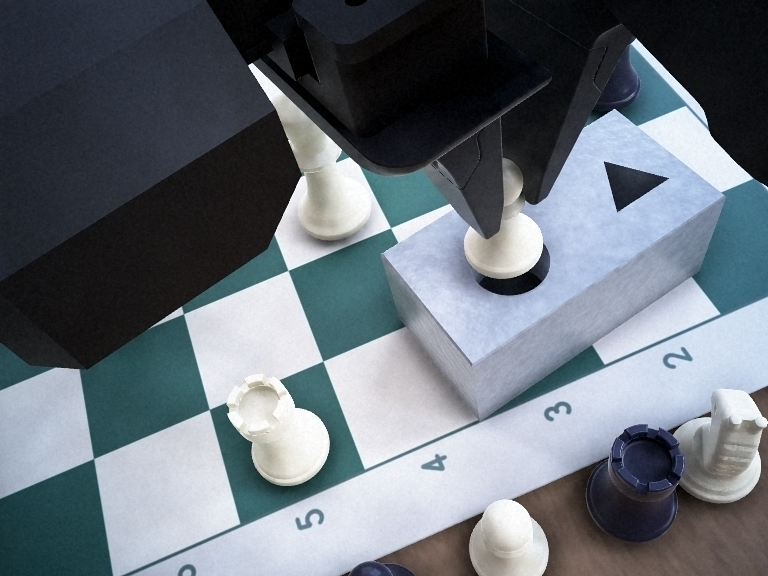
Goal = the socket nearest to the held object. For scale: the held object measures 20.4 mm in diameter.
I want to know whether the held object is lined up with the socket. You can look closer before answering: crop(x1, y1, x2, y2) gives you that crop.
crop(430, 150, 580, 300)
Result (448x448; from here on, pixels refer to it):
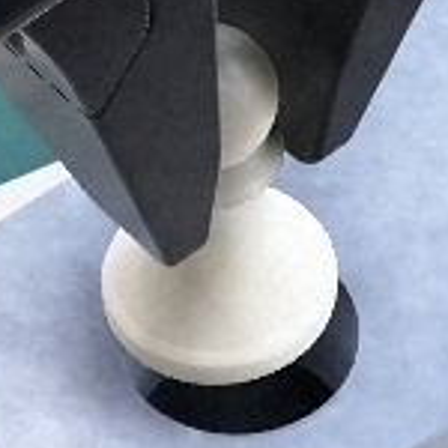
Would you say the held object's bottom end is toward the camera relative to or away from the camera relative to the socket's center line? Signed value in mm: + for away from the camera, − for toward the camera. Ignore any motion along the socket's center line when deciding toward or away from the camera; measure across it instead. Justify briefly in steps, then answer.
Bottom at (219, 294), socket at (237, 332)
Gap along the axis ≈ 3.2 mm
Pushed straight in, it lands at (220, 313)
Its miss has a component of 19.4 px away from the camera
Scale that way ≈ 9.23 px/mm
Offset = 19.4 / 9.23 = 2.1 mm
Answer: +2.1
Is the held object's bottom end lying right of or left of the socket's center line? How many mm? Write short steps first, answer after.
Bottom at (219, 294), socket at (237, 332)
Gap along the axis ≈ 3.2 mm
Pushed straight in, it lands at (220, 313)
Its miss has a component of 16.3 px left
Scale that way ≈ 11.27 px/mm
Offset = 16.3 / 11.27 = 1.4 mm
Answer: left, 1.4 mm
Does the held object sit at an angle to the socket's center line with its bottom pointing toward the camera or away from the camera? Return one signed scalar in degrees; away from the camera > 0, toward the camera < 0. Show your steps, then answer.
If it were straight, the held object would be seen about 35° from end-on
It's seen about 36° from end-on
Its top leans 36 - 35 = 1° away from the camera, so its bottom points toward the camera
Answer: -1
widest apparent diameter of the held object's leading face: 233 px
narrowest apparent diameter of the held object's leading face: 186 px
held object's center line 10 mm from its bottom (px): (213, 225)
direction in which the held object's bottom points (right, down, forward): [0.18, 0.54, 0.82]
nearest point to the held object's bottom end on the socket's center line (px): (236, 312)
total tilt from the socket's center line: 2°
